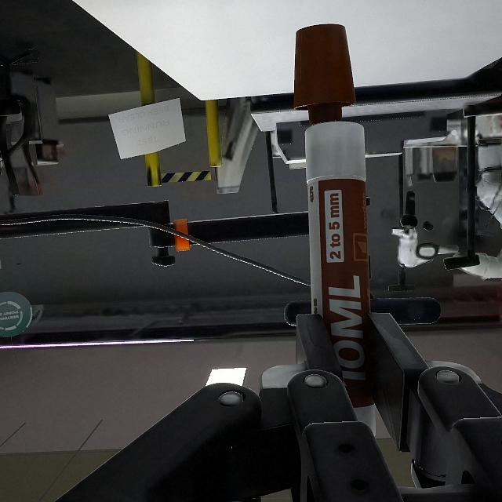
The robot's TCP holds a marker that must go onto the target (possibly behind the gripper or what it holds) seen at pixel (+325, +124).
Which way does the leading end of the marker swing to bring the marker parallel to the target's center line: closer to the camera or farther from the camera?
closer
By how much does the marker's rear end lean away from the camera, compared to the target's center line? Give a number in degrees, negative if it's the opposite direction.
-12.9
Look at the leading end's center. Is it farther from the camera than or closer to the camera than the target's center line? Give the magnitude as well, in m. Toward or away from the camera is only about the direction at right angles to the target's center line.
Can't tell exactly from this view: probably between 0.014 m closer and 0.004 m farther. I'd look again from closer, or from another side.
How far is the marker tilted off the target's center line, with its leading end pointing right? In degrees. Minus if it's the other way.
1.1
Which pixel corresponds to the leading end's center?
(334, 129)
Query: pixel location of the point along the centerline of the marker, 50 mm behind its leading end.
(340, 294)
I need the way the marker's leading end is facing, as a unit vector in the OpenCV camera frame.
[-0.02, -1.00, 0.09]
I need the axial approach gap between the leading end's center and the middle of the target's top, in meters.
0.002 m
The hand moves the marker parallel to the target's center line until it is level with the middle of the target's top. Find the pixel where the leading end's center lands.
(333, 123)
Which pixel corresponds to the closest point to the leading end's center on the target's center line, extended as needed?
(326, 131)
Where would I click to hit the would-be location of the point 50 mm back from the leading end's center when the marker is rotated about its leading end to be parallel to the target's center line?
(343, 291)
